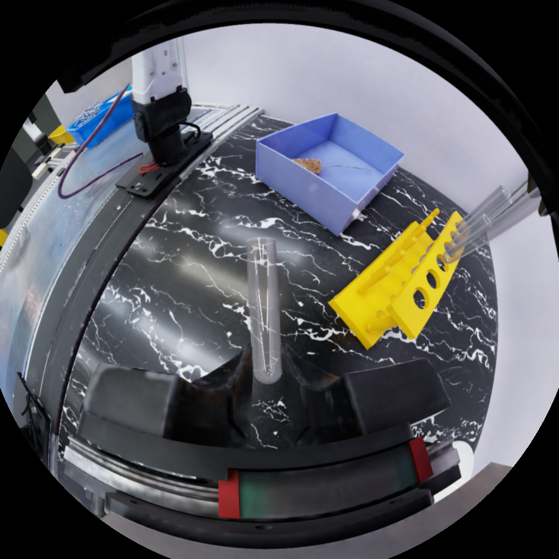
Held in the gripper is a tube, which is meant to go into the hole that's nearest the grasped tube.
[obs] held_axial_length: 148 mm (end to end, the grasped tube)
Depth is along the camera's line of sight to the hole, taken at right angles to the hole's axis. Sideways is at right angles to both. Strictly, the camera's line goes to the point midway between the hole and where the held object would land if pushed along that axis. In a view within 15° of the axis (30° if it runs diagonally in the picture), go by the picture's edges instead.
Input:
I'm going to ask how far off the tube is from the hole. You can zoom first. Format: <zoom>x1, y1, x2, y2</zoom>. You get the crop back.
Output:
<zoom>410, 210, 510, 310</zoom>
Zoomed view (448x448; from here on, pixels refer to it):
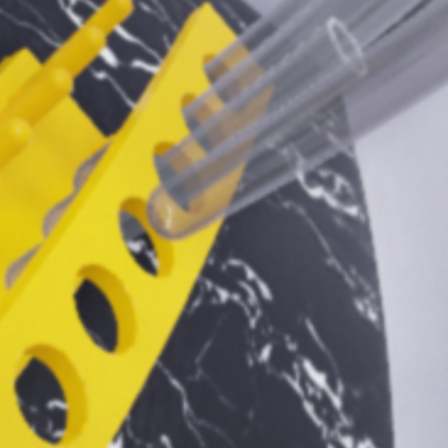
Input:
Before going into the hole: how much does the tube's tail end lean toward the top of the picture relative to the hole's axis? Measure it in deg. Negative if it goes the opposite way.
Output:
-4
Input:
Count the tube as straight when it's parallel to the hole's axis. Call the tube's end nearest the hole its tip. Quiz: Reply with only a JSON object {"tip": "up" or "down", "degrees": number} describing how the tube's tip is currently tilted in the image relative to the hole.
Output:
{"tip": "up", "degrees": 4}
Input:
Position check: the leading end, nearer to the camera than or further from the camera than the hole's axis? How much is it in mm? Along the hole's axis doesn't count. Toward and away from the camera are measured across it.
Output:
further, 2.9 mm
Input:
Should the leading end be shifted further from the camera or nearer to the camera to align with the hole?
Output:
nearer
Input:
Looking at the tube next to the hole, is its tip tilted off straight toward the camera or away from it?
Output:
Its tip is tilted off toward the camera.
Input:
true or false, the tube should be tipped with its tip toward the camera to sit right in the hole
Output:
false
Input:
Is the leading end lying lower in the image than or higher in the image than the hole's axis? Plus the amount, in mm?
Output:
higher, 2.3 mm
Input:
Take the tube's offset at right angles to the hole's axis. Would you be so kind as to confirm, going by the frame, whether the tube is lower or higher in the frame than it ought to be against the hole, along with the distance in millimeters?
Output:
Higher, 2.3 mm
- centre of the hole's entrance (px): [148, 236]
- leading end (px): [153, 222]
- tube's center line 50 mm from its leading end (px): [301, 134]
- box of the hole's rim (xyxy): [119, 196, 175, 277]
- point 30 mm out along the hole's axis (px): [229, 181]
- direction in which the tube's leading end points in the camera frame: [-0.16, 0.32, 0.93]
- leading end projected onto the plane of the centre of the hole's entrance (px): [148, 225]
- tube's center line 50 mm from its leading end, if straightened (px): [291, 124]
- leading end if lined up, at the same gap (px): [152, 233]
